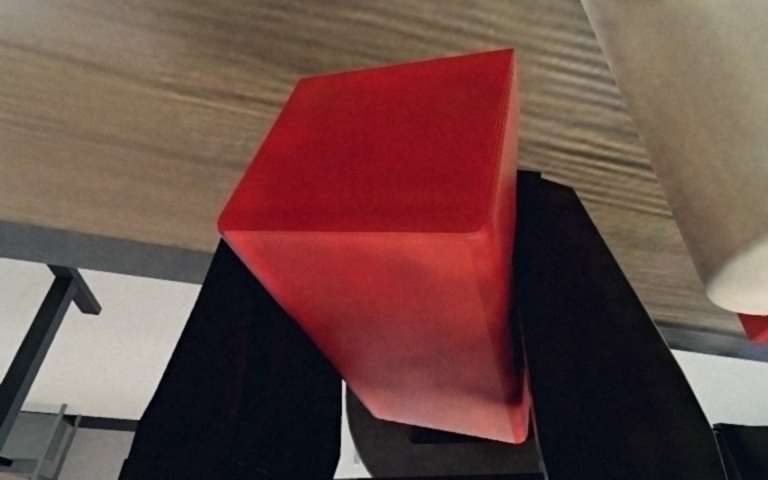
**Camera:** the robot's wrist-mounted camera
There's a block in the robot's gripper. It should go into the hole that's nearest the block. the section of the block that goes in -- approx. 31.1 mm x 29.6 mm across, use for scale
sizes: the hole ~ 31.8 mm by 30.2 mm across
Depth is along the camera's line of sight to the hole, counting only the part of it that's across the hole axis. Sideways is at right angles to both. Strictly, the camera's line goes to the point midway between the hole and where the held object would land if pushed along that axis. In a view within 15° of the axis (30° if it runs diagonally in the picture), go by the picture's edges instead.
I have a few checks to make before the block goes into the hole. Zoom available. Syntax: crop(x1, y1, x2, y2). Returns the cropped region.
crop(290, 30, 740, 480)
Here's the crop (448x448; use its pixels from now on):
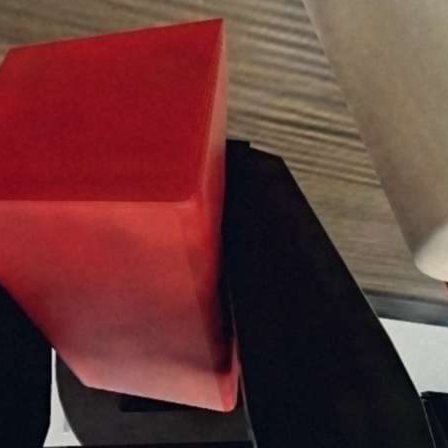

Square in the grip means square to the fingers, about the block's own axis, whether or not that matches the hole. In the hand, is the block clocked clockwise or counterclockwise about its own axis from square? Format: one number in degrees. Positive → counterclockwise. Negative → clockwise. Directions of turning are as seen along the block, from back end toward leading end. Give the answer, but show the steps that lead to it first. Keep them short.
Across its leading end, its midline runs from (97,321) to (240,338)
Square in the fingers, that would run from (95,336) to (239,322)
So it's rolled about 13° clockwise
Final answer: -13

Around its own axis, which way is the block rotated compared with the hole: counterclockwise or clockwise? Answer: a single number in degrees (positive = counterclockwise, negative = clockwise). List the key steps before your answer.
Across its leading end, its midline runs from (97,321) to (240,338)
Matched to the hole, that would run from (95,335) to (239,322)
So it's rolled about 13° clockwise
Final answer: -13

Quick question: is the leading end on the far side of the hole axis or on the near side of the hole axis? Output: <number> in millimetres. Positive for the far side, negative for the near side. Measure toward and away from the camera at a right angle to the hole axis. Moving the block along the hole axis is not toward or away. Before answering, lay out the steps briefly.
Leading end at (164,329), hole at (173,348)
Gap along the axis ≈ 25.2 mm
Pushed straight in, it lands at (180,361)
Its miss has a component of 15.1 px to the near side
Scale that way ≈ 3.91 px/mm
Offset = 15.1 / 3.91 = 3.9 mm
Final answer: -3.9

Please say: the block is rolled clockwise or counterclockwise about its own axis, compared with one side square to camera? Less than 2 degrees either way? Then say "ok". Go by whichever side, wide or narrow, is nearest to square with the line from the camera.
Clockwise

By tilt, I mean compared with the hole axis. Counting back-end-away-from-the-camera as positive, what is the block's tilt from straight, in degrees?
5 degrees

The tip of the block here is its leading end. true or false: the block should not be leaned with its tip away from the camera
false
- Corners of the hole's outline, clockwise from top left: (114,300), (226,288), (246,407), (116,412)
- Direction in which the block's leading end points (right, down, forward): [0.29, 0.62, 0.73]
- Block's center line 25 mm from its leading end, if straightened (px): (140,280)
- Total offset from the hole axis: 3.9 mm
